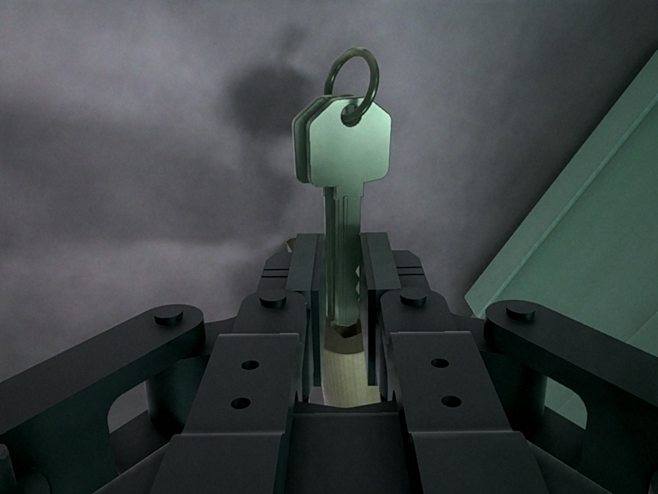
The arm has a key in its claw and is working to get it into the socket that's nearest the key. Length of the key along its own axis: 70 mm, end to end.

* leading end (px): (341, 321)
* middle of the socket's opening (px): (348, 326)
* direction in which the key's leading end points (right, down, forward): [0.01, 0.89, 0.45]
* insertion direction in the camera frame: [0.08, 0.73, 0.68]
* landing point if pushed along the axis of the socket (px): (342, 326)
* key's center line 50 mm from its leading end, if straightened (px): (324, 168)
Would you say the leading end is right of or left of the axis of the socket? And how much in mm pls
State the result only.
left, 2 mm
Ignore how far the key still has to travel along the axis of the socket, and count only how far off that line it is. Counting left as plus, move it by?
-2 mm
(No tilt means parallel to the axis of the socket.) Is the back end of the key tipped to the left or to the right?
right
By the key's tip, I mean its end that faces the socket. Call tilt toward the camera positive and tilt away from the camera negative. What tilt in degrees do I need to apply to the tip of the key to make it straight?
-16°
